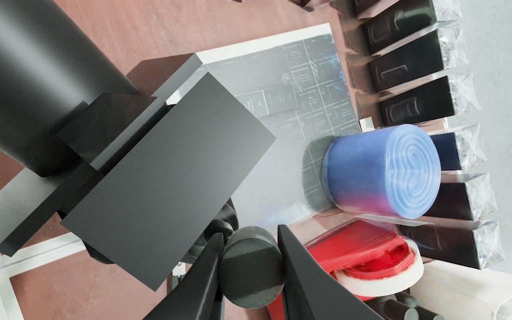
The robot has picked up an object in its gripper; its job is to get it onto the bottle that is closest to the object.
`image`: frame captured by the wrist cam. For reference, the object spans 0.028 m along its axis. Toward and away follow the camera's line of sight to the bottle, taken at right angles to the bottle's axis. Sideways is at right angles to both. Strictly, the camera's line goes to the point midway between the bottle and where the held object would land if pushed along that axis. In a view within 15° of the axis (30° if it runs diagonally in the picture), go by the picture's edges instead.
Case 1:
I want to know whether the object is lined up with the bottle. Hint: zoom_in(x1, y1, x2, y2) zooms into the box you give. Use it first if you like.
zoom_in(200, 180, 330, 310)
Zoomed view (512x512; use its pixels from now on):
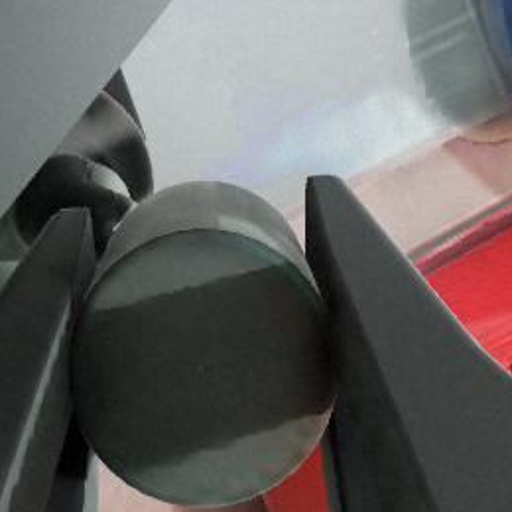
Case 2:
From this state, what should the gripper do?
Swing the object's tail end 11.0° toward the top of the picture and 19.5° to the far side, pivoting on its leading end. Then push it straight on.
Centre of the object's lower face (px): [203, 285]
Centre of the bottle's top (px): [110, 231]
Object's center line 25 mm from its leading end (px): [203, 357]
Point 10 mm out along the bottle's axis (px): [137, 246]
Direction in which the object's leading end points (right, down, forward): [-0.01, 0.08, 1.00]
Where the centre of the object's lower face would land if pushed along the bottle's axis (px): [114, 234]
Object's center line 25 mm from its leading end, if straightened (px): [321, 352]
